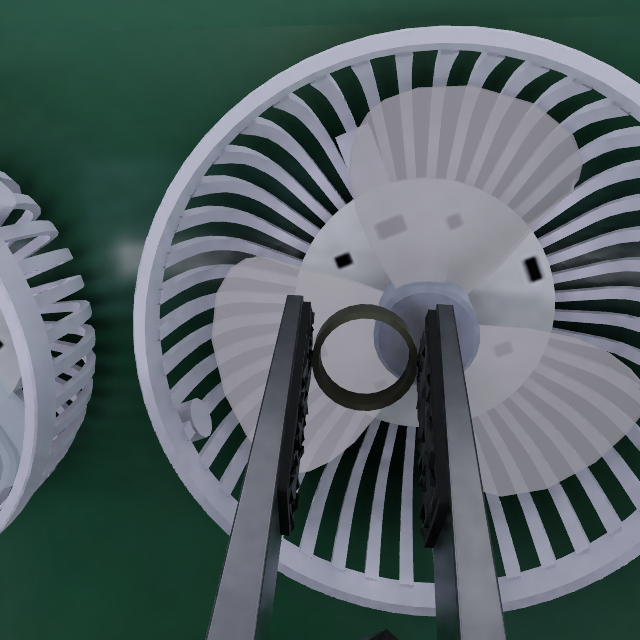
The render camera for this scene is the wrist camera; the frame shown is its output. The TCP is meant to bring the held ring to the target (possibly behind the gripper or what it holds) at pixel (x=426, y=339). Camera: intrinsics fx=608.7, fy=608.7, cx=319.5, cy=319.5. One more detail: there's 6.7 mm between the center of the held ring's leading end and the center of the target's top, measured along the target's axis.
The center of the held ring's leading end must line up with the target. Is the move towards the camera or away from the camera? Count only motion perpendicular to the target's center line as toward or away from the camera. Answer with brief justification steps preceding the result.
Leading end at (364, 352), target at (426, 339)
Gap along the axis ≈ 6.7 mm
Pushed straight on, it lands at (366, 345)
Its miss has a component of 9.1 px away from the camera
Scale that way ≈ 3.3 px/mm
Offset = 9.1 / 3.3 = 2.8 mm
Answer: Towards

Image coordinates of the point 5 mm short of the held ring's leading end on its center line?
(364, 359)

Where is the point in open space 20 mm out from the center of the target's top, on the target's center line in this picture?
(429, 363)

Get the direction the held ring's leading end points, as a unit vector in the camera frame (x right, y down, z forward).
[0.07, -0.30, 0.95]

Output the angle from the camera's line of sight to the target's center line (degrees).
18°
